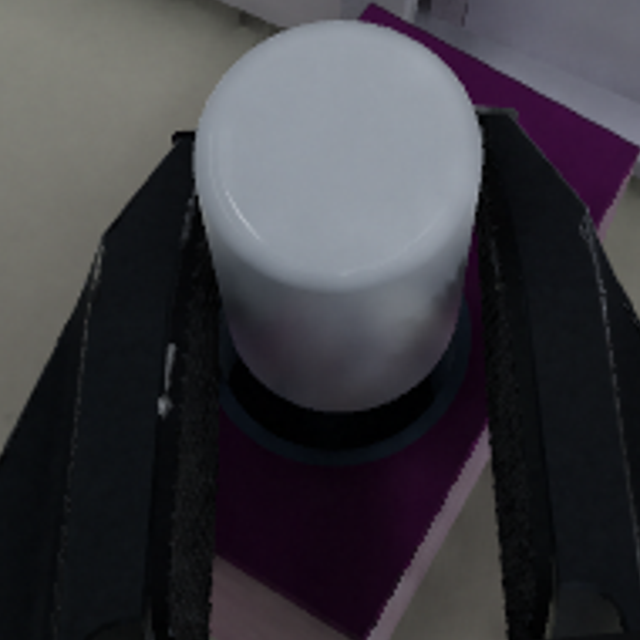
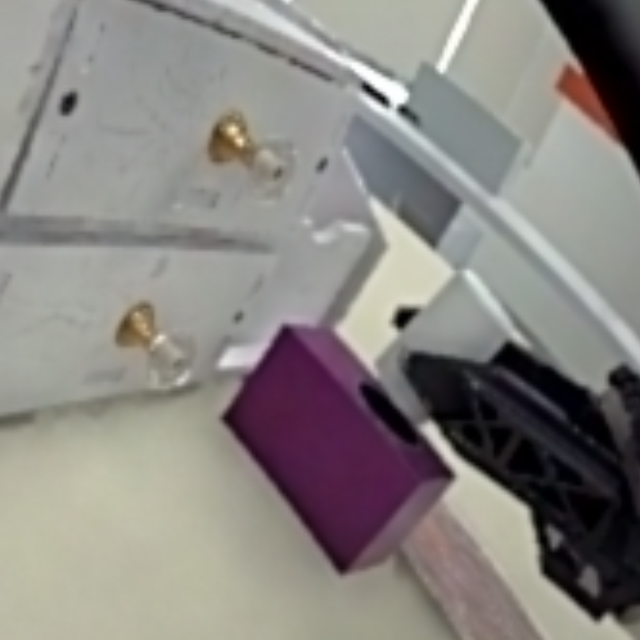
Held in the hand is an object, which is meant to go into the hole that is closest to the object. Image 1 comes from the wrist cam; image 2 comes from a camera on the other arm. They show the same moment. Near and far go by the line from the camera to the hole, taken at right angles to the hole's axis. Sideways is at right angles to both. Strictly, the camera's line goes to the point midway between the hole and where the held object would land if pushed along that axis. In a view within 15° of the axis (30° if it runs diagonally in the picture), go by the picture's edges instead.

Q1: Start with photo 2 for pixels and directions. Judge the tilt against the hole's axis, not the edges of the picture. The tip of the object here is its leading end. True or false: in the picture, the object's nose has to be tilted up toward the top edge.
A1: False

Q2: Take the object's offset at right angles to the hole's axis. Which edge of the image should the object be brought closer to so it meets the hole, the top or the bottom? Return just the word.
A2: bottom

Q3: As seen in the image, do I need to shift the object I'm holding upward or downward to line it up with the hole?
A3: downward
